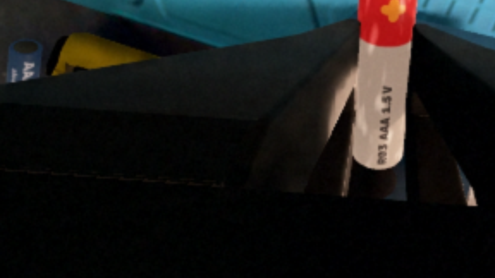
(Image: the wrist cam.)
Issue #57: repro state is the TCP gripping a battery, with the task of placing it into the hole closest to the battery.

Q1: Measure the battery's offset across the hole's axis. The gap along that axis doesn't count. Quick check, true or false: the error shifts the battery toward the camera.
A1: False
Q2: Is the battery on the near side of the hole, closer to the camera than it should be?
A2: No
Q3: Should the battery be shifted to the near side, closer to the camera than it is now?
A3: Yes
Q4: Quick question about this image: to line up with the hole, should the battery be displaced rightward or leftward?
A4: It should be displaced leftward.
